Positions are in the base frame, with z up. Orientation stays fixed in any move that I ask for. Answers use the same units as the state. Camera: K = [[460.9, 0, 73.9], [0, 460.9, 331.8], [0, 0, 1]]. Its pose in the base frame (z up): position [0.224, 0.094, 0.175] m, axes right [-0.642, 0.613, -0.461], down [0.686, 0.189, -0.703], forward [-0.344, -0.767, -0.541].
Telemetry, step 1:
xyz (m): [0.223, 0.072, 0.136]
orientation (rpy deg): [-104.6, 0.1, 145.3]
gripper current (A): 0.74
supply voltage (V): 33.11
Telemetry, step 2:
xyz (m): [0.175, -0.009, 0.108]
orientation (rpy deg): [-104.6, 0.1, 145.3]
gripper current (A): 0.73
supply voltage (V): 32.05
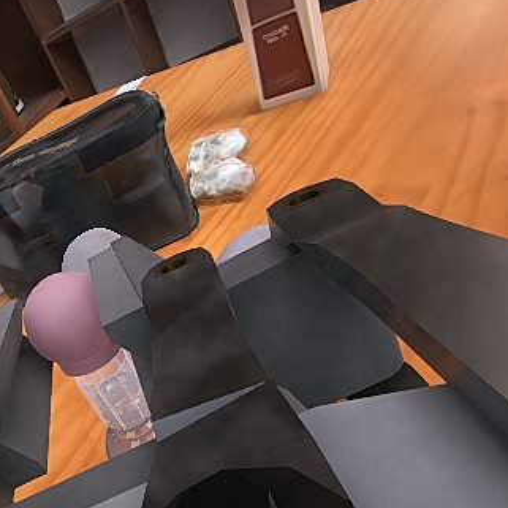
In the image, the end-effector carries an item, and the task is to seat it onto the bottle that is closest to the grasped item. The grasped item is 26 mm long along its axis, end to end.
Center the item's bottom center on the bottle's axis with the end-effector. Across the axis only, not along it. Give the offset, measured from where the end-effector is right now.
[-0.001, 0.000, 0.000]
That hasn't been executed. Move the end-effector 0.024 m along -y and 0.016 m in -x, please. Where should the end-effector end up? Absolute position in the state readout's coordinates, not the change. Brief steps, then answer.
Now at [0.175, -0.009, 0.108]
Move by [-0.016, -0.024, 0.000]
x: 0.175 - 0.016 = 0.159
y: -0.009 - 0.024 = -0.033
z: 0.108 + 0.000 = 0.108
So: [0.159, -0.033, 0.108]
